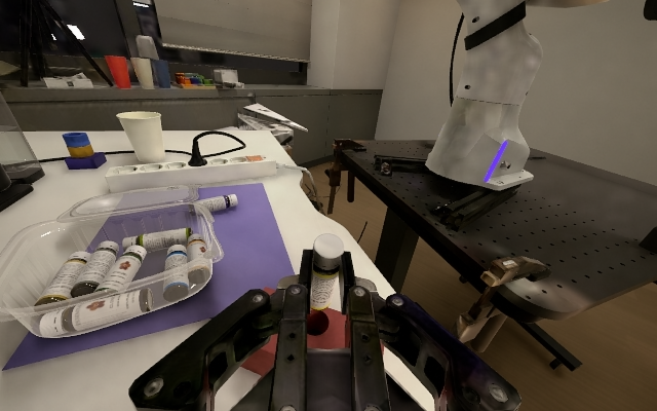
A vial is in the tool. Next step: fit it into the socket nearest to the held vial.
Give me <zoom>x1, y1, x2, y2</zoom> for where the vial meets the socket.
<zoom>220, 200, 380, 360</zoom>
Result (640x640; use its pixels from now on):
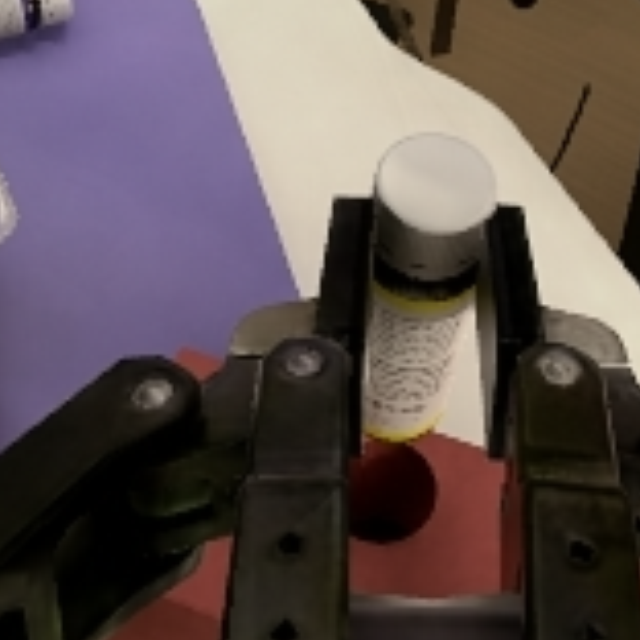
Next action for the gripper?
Tilt the vial's top 2.9° left and 14.3° to the far side, pivoting on its bottom. Shift the vial 0.8 mm left and 9.6 mm to the near side. Then slide it straight in.
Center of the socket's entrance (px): (381, 488)
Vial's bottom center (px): (393, 392)
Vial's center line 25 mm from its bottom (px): (404, 337)
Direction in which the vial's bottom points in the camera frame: [-0.12, 0.72, 0.69]
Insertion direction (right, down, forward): [-0.08, 0.87, 0.49]
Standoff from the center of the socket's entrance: 19.9 mm
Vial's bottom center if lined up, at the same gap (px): (386, 429)
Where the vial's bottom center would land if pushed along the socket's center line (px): (387, 451)
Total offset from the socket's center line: 9.7 mm
